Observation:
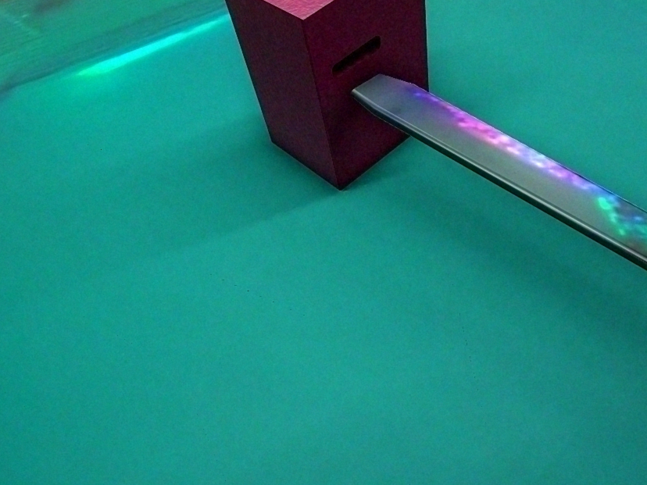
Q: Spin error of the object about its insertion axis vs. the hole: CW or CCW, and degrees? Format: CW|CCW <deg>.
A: CW 10
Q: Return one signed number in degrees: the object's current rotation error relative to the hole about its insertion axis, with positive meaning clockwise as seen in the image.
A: 10
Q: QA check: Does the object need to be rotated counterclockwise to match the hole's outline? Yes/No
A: Yes
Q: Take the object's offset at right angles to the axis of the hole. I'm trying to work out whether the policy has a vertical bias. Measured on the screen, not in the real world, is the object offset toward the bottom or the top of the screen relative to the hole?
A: Bottom
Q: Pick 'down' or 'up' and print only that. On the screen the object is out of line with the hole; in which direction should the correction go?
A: up
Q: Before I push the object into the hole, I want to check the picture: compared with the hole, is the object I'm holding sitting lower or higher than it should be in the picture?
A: lower
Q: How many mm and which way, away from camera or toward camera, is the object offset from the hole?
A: 3.7 mm away from the camera.
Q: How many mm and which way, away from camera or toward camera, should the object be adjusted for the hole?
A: 3.7 mm toward the camera.
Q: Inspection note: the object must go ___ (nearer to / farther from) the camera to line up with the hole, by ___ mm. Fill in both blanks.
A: Nearer to, 3.7 mm
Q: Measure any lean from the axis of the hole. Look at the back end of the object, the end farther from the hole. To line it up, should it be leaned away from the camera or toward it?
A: Toward it
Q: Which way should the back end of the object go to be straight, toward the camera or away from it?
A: Toward the camera, by 6°.
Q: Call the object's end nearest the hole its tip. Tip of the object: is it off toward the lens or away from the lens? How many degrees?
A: Toward the lens, 6°
